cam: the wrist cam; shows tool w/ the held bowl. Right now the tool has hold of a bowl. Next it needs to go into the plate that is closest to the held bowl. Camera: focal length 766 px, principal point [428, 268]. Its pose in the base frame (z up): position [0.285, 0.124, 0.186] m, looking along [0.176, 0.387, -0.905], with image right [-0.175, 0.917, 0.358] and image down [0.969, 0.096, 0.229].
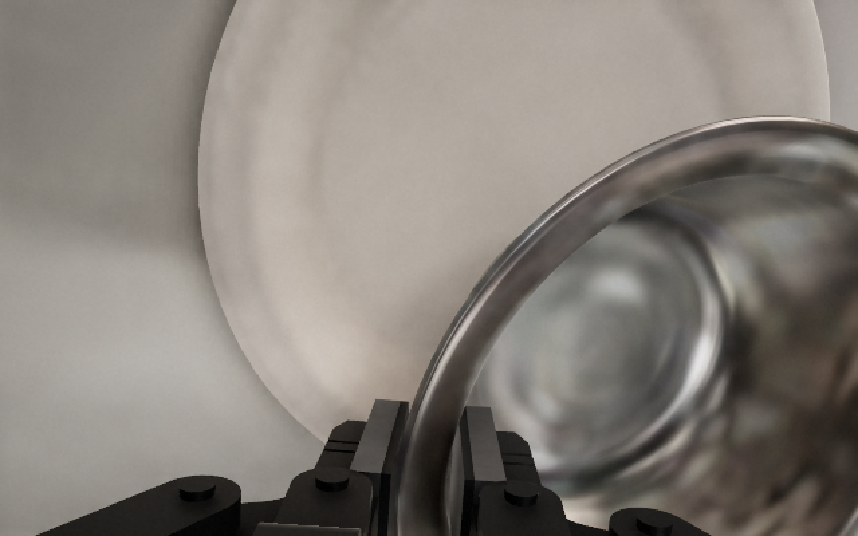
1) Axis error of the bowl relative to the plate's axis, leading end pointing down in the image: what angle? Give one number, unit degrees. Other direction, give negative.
-7
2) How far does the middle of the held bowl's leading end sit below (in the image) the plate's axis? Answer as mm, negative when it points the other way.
+38.0
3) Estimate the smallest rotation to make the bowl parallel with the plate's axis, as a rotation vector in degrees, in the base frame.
[0, -7, 0]
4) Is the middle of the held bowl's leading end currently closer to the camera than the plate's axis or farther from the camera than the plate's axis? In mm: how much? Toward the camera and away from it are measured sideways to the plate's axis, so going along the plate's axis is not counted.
farther, 21.0 mm
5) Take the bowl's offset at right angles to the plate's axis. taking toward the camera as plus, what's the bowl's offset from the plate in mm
-21.0 mm
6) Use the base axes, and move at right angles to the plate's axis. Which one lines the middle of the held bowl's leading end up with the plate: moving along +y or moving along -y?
-y
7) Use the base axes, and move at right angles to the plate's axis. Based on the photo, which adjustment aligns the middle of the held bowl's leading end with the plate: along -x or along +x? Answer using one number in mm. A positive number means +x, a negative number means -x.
-41.9
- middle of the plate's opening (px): [566, 179]
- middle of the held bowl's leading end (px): [591, 349]
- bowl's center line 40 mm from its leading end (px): [689, 431]
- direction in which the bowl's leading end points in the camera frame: [-0.33, -0.34, 0.88]
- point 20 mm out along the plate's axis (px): [611, 189]
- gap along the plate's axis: 10.7 mm
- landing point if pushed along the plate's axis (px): [570, 336]
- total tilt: 7°
